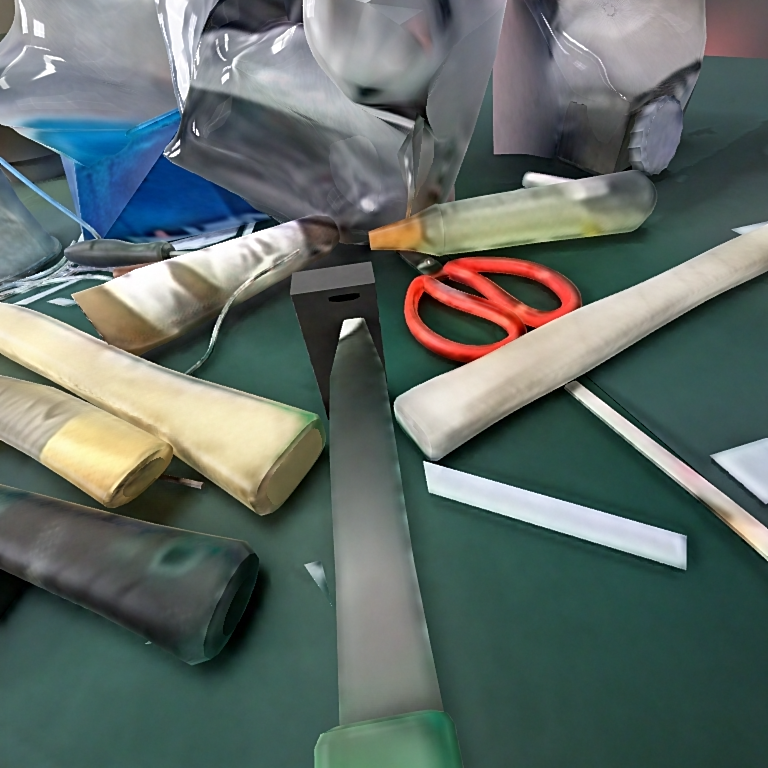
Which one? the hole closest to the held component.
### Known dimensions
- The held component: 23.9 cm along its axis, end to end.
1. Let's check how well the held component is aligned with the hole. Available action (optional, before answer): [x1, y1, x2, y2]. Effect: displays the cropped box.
[300, 260, 420, 380]
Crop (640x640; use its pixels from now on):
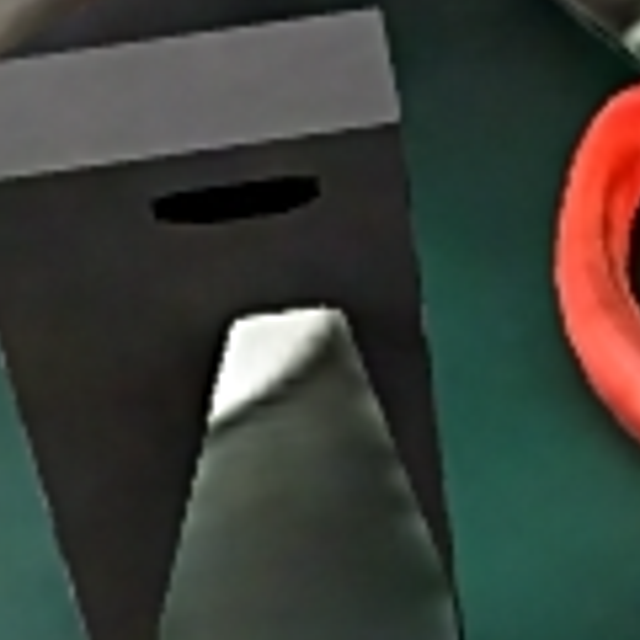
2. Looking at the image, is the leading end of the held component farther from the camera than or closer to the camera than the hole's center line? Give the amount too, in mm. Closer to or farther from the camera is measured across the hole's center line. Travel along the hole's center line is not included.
9.3 mm farther
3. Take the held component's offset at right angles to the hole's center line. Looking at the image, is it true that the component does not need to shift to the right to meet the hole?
Yes
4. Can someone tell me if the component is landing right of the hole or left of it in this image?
It's landing right of it.
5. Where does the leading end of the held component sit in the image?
(287, 321)
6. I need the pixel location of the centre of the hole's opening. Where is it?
(236, 202)
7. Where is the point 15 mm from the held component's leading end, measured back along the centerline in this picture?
(302, 441)
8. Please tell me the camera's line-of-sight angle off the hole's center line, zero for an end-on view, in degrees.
31
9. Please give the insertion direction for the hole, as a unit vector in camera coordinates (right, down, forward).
[-0.12, -0.69, 0.71]
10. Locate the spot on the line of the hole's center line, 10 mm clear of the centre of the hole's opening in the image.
(242, 279)
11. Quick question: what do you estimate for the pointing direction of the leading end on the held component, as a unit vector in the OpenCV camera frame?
[-0.13, -0.68, 0.72]
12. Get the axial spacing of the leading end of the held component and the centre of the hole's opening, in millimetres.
2.1
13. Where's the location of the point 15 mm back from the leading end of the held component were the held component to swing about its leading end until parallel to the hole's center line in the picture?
(300, 444)
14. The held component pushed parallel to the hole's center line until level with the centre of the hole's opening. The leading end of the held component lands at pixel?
(285, 305)
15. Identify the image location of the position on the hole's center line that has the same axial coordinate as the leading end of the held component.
(237, 217)
